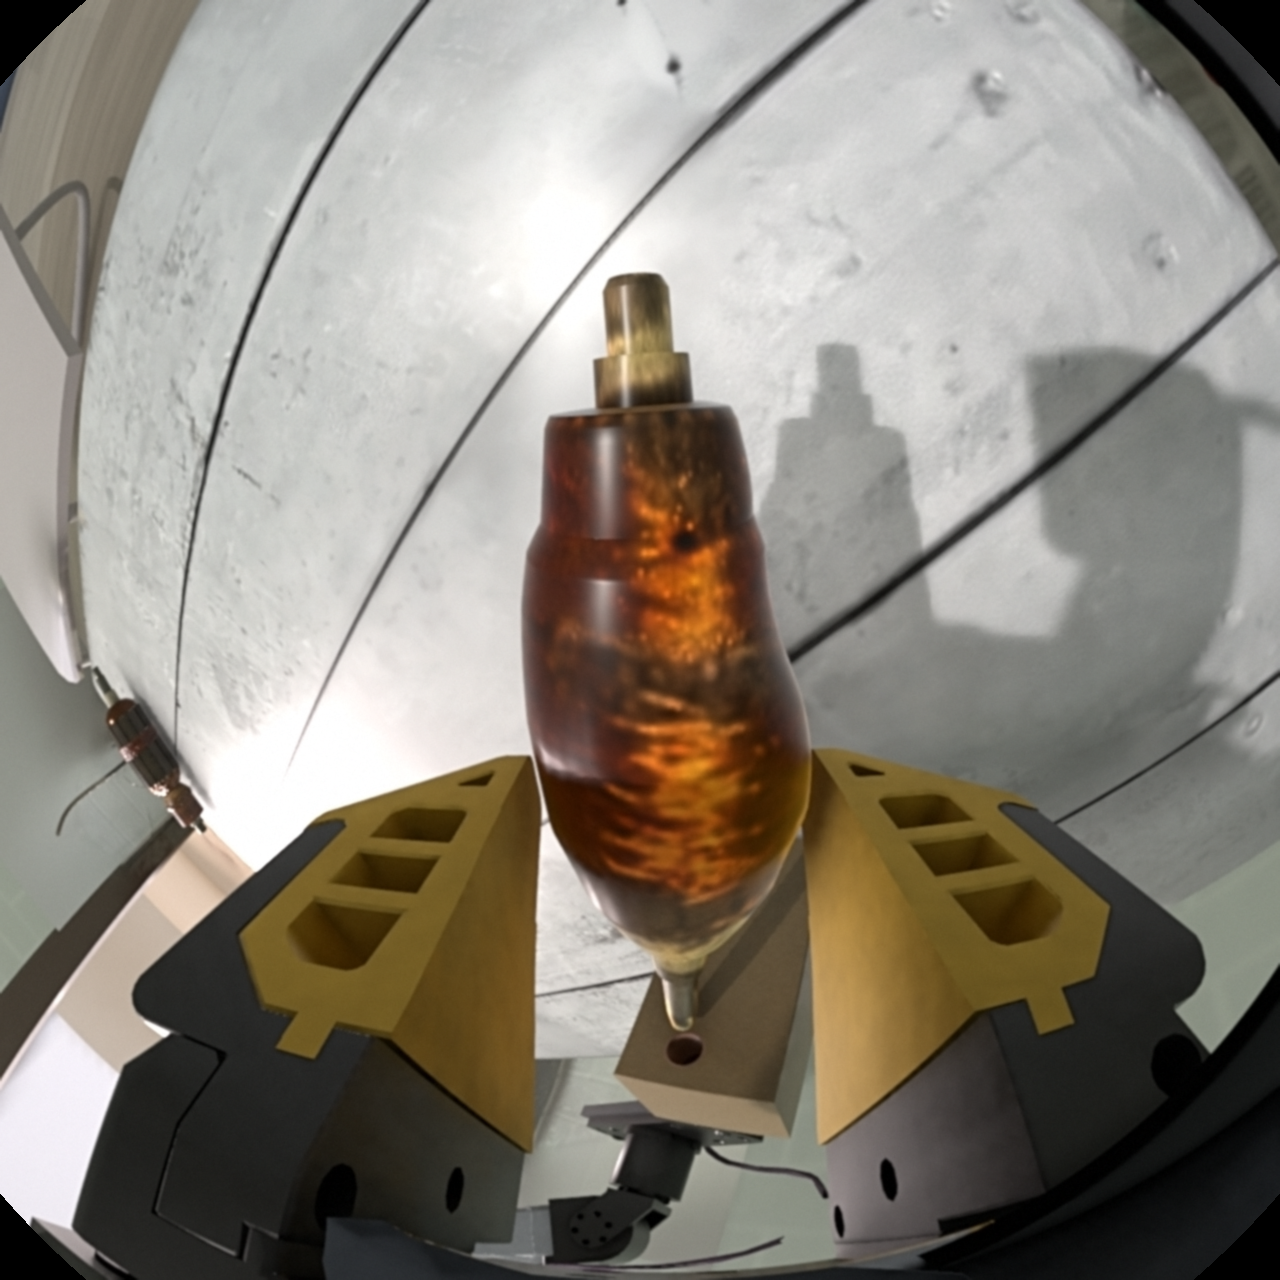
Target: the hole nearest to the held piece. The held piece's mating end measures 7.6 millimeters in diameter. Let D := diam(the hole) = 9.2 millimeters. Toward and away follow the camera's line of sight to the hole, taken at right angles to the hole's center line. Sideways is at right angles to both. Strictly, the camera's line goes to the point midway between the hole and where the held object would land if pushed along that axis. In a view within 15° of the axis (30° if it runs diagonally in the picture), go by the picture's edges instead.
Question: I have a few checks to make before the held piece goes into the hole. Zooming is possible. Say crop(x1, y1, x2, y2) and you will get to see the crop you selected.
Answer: crop(620, 960, 750, 1090)
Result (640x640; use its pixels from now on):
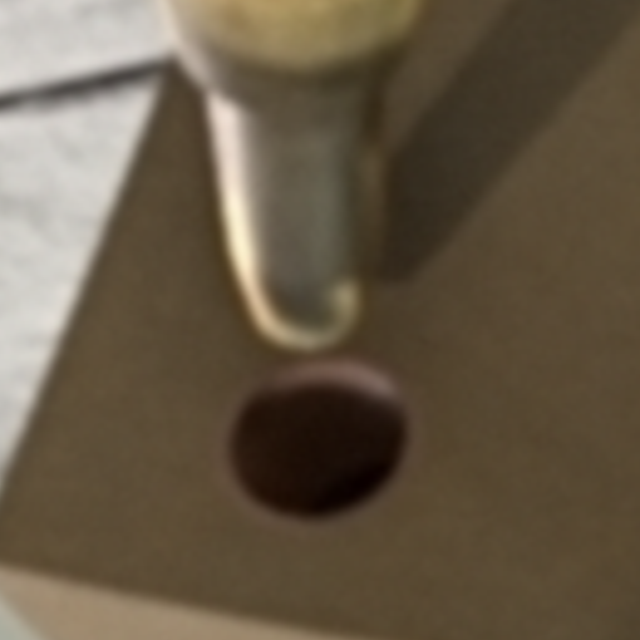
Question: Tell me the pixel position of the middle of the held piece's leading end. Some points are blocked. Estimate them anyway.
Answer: (310, 307)
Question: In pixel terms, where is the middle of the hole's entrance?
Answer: (317, 440)
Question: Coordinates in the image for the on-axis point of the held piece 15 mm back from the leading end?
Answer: (299, 171)
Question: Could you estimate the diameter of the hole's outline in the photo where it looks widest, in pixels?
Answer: 184
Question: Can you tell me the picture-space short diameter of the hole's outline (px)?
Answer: 153
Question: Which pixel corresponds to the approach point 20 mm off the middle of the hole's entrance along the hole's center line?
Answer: (210, 279)
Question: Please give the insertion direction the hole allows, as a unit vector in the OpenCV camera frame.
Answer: [0.29, 0.86, 0.41]
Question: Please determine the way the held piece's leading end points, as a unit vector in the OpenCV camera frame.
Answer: [0.09, 0.90, 0.43]
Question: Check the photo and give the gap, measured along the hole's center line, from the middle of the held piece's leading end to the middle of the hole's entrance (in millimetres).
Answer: 1.3
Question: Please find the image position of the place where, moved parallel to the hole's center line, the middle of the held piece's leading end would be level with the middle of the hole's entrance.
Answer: (317, 317)
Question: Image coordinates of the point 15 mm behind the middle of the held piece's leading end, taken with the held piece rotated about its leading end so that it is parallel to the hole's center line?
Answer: (233, 179)
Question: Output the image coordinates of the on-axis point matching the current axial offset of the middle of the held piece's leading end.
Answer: (311, 430)
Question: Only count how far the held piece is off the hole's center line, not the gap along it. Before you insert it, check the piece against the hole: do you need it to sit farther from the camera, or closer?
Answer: Closer
